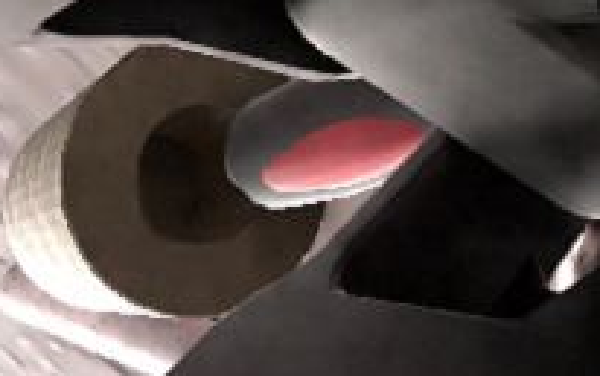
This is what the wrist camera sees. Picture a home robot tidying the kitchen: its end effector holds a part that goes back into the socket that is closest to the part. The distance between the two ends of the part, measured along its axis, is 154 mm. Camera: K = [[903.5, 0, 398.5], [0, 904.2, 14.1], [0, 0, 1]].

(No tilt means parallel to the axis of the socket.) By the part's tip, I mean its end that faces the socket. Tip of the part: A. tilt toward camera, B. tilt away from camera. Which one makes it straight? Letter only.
B
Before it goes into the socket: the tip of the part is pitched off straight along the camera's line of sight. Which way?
Toward the lens
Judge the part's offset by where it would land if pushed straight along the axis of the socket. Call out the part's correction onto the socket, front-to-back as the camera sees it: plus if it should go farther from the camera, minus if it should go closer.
-6.2 mm
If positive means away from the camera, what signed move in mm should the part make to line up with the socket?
-6.2 mm
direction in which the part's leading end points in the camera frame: [-0.67, 0.30, 0.68]
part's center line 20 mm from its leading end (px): [325, 134]
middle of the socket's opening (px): [206, 172]
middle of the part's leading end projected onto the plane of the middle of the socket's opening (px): [241, 163]
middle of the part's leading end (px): [249, 160]
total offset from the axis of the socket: 6.2 mm
